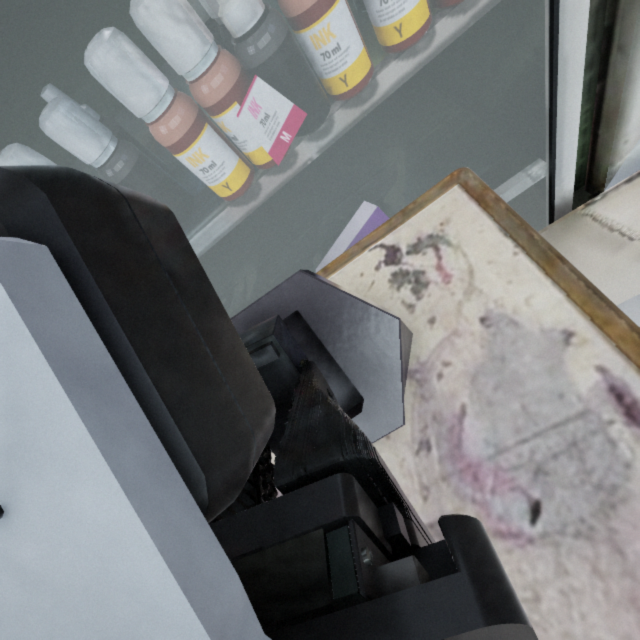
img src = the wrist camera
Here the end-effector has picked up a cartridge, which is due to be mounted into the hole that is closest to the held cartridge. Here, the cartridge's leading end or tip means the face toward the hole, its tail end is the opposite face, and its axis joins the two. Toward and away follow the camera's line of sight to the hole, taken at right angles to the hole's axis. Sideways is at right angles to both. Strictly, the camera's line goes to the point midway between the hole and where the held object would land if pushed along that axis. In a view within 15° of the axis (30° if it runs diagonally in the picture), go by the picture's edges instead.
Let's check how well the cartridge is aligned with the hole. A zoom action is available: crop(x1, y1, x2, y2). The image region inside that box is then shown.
crop(160, 220, 390, 450)
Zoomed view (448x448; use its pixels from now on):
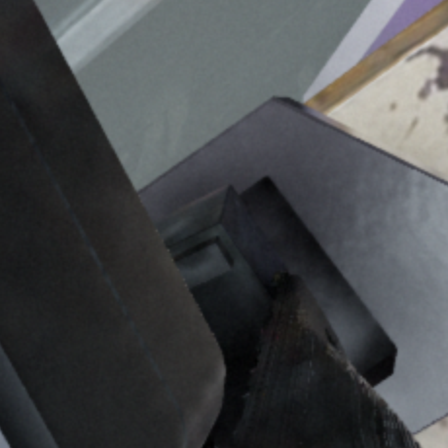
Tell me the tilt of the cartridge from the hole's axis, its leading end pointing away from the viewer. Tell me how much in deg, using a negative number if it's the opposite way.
-10
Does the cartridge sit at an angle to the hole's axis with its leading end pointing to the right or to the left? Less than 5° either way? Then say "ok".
Left
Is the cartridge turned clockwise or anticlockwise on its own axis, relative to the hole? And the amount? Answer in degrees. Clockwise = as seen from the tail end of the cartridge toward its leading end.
Clockwise, 8°
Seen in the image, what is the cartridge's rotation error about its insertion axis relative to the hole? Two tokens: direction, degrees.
clockwise 8
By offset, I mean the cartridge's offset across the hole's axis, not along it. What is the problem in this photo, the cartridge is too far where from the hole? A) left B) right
A
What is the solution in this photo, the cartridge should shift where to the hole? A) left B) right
B
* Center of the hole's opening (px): (289, 305)
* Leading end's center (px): (242, 307)
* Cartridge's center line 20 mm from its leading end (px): (234, 360)
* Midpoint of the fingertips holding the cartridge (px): (239, 322)
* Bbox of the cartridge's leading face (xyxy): [123, 183, 338, 415]
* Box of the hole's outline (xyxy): [171, 176, 393, 430]
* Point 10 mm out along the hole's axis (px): (283, 318)
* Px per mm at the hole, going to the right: 4.1
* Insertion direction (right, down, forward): [0.10, -0.14, 0.99]
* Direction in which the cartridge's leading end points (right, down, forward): [-0.01, -0.39, 0.92]
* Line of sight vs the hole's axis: 19°
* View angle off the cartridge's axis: 33°
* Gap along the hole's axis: 8.4 mm
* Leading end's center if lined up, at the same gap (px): (284, 316)
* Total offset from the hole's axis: 10.0 mm
